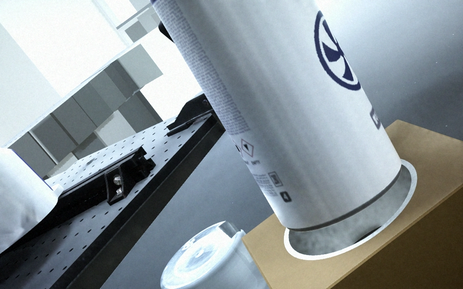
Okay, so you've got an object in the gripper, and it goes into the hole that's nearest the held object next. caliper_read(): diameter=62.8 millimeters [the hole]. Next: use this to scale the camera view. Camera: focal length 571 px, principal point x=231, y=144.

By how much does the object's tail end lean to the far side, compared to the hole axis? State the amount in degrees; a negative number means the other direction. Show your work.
If it were straight, the object would be seen about 64° from end-on
It's seen about 71° from end-on
Its tail end leans 71 - 64 = 7° to the far side, so its lower end points to the near side
Answer: 7
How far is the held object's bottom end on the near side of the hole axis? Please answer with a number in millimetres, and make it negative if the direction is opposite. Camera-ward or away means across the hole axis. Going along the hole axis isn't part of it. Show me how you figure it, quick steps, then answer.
Lower end at x=341, y=194, hole at x=347, y=205
Gap along the axis ≈ 5.6 mm
Pushed straight in, it lands at x=348, y=204
Its miss has a component of 0.8 px to the far side
Scale that way ≈ 1.04 px/mm
Offset = 0.8 / 1.04 = 0.8 mm
Answer: -0.8
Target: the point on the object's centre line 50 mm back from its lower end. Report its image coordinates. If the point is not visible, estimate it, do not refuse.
x=288, y=99
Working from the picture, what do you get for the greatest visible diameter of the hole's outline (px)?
140 px
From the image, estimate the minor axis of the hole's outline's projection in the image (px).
66 px
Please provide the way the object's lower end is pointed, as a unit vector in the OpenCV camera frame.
[0.50, 0.85, 0.17]
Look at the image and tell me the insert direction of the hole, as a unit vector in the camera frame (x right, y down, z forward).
[0.57, 0.77, 0.28]
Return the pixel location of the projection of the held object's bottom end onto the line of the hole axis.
x=340, y=196
